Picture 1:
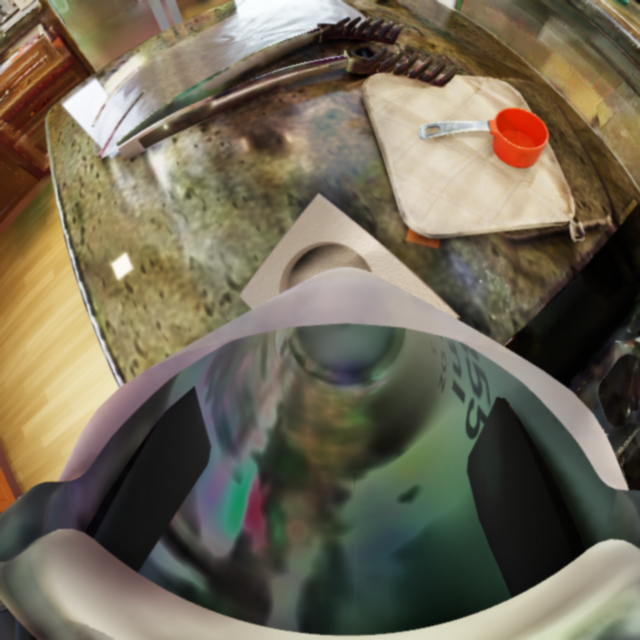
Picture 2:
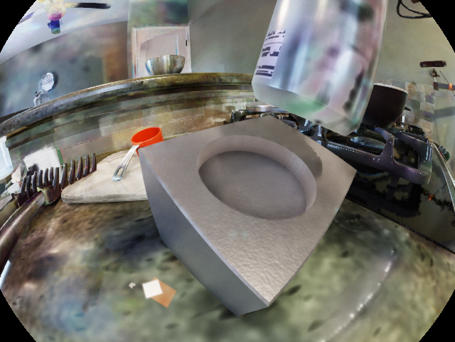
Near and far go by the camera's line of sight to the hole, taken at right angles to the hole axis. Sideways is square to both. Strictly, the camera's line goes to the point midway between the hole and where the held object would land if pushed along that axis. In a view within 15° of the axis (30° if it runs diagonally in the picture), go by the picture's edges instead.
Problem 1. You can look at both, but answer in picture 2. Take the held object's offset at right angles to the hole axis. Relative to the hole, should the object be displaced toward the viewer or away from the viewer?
Toward the viewer

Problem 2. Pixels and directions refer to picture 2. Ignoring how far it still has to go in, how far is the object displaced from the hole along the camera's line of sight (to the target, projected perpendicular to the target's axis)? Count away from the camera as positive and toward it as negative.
+21 mm

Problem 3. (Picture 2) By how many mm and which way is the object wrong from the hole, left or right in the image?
10 mm right

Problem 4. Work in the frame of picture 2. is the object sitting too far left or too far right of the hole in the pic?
too far right

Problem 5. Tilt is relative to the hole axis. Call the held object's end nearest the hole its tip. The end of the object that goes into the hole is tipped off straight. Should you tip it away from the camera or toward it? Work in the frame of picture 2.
away
